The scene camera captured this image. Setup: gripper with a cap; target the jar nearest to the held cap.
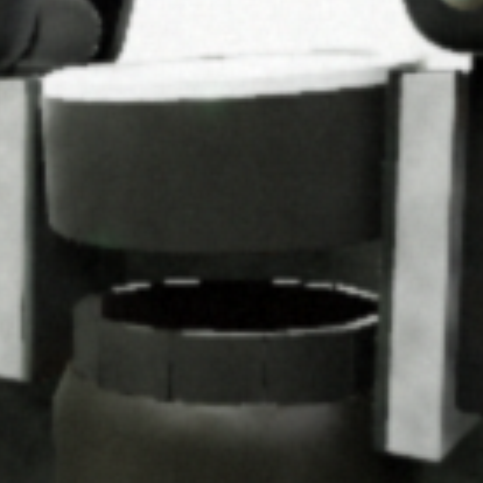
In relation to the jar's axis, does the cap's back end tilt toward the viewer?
Yes
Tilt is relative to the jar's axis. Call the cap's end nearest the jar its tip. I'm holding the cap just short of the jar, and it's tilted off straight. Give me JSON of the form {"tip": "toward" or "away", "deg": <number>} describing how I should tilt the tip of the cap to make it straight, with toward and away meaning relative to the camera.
{"tip": "toward", "deg": 6}
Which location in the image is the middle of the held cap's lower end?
(232, 213)
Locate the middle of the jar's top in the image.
(230, 303)
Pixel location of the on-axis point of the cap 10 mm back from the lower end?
(229, 124)
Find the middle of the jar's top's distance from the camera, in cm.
11.9 cm
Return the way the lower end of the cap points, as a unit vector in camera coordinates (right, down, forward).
[0.07, 0.98, 0.18]
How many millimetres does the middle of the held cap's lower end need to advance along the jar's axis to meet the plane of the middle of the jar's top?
10 mm
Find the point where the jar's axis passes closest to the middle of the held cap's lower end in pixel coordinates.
(229, 213)
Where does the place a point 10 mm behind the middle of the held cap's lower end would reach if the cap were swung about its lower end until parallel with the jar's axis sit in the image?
(230, 124)
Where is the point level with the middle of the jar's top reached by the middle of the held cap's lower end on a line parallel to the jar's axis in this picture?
(234, 303)
